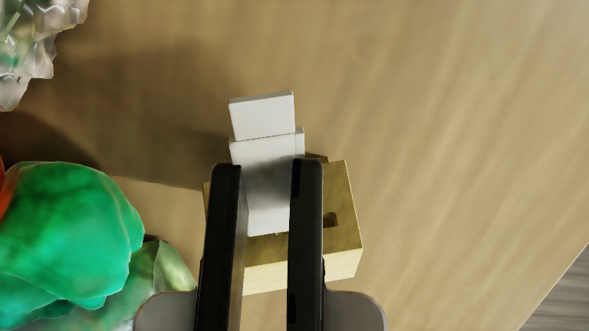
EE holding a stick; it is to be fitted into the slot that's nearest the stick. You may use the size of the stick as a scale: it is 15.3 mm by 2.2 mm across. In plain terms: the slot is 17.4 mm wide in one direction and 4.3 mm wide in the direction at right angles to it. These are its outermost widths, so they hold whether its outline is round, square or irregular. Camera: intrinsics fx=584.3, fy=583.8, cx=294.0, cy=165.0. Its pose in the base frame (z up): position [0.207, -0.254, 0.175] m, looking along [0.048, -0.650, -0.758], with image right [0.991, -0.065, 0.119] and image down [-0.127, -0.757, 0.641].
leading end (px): (275, 229)
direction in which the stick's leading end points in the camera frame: [0.02, 0.53, 0.85]
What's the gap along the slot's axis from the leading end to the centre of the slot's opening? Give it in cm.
Can't tell exactly from nearly end-on: about 0 to 1.3 cm. A side view would help.
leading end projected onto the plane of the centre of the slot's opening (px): (277, 235)
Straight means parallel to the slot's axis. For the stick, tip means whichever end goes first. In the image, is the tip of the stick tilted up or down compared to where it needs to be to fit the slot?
down
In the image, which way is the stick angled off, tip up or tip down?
Tip down
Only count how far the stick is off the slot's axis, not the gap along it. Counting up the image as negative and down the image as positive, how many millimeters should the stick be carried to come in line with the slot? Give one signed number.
-3 mm
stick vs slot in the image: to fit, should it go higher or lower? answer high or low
high
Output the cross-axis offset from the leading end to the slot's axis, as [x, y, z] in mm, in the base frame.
[8.2, 1.3, -1.7]
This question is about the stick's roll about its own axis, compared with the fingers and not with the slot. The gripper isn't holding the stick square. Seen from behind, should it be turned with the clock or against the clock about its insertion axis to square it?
It should be turned with the clock.
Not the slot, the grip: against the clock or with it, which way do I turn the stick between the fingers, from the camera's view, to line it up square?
with
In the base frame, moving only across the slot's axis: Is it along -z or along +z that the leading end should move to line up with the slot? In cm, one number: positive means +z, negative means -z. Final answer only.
-0.2
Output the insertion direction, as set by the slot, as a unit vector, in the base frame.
[0.04, -0.88, -0.48]
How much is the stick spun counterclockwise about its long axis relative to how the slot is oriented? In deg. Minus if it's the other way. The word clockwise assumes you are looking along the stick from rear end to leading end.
0
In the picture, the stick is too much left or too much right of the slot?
Too much left
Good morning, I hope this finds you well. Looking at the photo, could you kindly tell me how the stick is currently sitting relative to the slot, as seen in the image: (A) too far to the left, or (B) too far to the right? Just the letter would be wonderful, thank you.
A
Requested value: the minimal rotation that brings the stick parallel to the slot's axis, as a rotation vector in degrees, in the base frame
[11, -1, 2]
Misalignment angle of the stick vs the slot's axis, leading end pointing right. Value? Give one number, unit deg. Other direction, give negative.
-1
